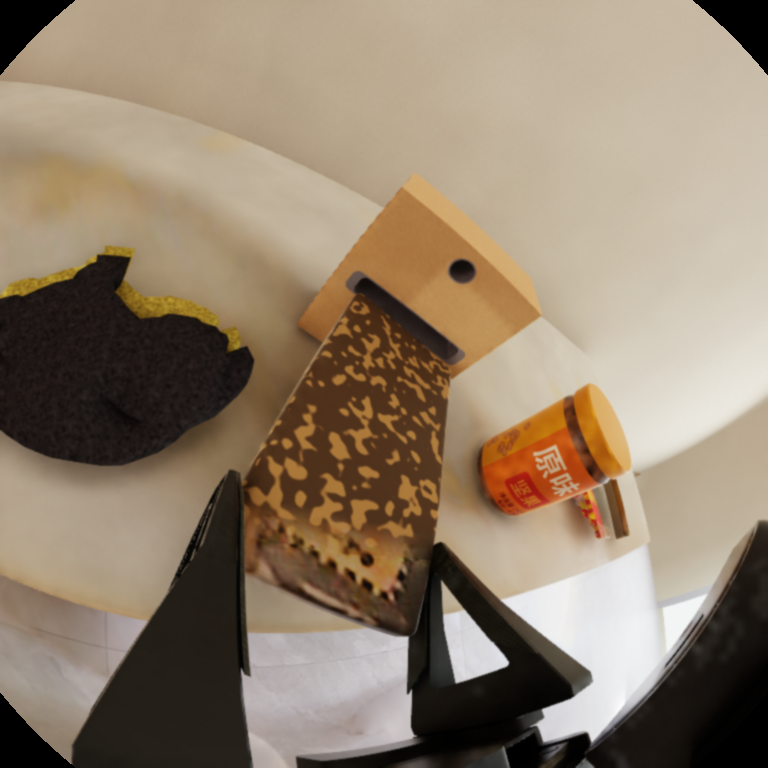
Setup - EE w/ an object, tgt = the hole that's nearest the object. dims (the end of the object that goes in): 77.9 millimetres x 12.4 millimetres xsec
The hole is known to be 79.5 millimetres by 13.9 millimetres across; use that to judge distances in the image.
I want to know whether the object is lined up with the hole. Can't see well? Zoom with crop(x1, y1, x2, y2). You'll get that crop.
crop(160, 220, 620, 680)
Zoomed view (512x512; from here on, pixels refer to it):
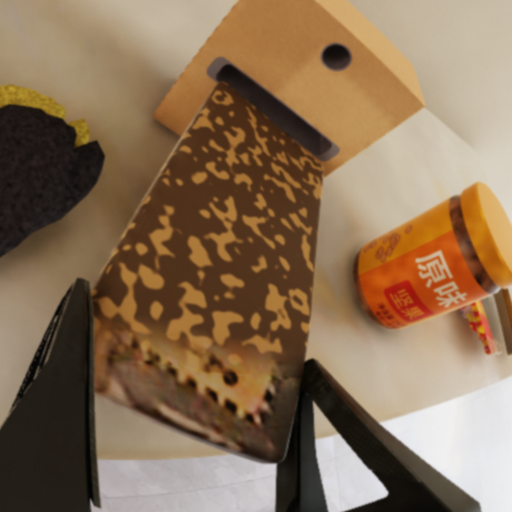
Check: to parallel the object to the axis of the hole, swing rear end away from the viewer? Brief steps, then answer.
Leading end at (270, 129)
50 mm back along its center line: (253, 187)
If it were straight, that would be at (252, 195)
The difference has a component of 7.2 px toward the viewer
At about 1.48 px/mm, that's 7.2 / 1.48 = 4.9 mm
Its rear end leans asin(4.9 / 50) = 6° that way, so its leading end points away from the viewer
So: Yes
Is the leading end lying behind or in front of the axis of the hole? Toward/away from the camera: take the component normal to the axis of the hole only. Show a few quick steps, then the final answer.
Leading end at (270, 129), hole at (276, 112)
Gap along the axis ≈ 11.9 mm
Pushed straight in, it lands at (273, 117)
Its miss has a component of 5.9 px away from the viewer
Scale that way ≈ 1.41 px/mm
Offset = 5.9 / 1.41 = 4.2 mm
So: Behind
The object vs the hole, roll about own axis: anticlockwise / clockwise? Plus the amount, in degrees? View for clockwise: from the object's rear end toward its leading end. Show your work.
Across its leading end, its midline runs from (217, 85) to (318, 171)
Matched to the hole, that would run from (215, 86) to (320, 170)
So it's rolled about 2° clockwise
So: Clockwise, 2°
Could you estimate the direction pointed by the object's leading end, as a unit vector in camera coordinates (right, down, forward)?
[0.20, -0.63, 0.75]
